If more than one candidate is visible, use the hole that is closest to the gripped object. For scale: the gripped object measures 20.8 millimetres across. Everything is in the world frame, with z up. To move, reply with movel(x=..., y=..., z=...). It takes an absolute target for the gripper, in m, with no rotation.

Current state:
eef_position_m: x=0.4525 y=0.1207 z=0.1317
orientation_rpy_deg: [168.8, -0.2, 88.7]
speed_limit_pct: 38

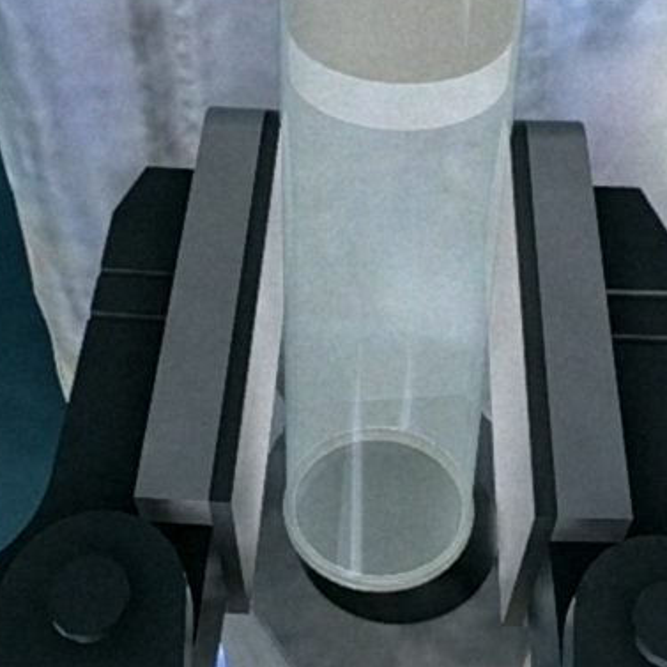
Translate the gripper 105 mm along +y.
movel(x=0.4525, y=0.2257, z=0.1317)
